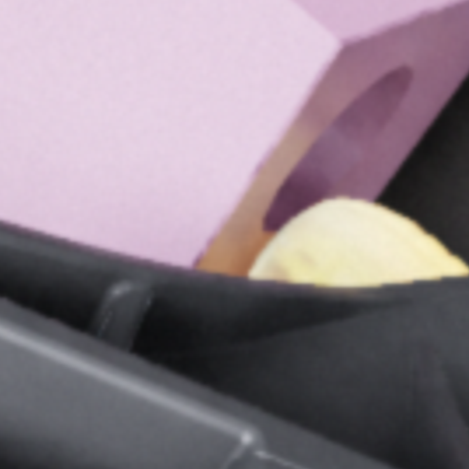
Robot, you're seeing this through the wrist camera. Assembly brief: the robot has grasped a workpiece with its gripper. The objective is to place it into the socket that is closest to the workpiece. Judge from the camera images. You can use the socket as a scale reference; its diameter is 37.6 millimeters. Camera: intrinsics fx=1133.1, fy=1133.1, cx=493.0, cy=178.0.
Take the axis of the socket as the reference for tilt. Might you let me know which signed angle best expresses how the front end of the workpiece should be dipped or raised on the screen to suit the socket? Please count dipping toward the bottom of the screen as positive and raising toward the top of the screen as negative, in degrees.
-1.6°

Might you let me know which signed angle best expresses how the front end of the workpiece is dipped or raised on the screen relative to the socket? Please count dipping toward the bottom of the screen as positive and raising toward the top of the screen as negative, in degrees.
+1.6°

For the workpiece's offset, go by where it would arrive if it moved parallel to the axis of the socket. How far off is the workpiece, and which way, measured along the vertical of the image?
18.8 mm toward the bottom

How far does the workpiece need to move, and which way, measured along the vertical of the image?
18.8 mm toward the top
